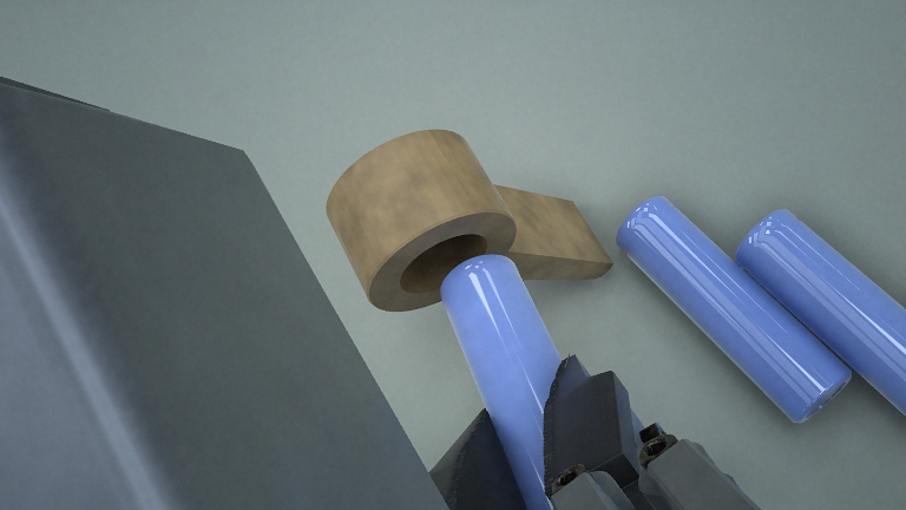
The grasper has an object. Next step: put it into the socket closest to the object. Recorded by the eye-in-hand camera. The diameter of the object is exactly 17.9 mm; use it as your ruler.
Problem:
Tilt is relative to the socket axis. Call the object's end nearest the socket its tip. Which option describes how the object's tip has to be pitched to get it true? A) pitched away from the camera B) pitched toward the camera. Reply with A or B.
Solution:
B

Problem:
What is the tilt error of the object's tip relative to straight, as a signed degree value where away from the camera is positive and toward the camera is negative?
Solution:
+14°

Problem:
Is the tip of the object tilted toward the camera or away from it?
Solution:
away

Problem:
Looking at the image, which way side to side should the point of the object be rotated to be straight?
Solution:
Left

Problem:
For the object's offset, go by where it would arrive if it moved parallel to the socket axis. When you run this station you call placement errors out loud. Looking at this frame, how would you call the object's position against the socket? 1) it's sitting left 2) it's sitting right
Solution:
2

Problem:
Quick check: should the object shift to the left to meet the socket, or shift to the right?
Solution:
It should shift to the left.

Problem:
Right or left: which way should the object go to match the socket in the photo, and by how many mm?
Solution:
Left, 5 mm

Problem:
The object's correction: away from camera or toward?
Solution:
Toward the camera.

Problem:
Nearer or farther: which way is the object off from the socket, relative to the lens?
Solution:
Farther
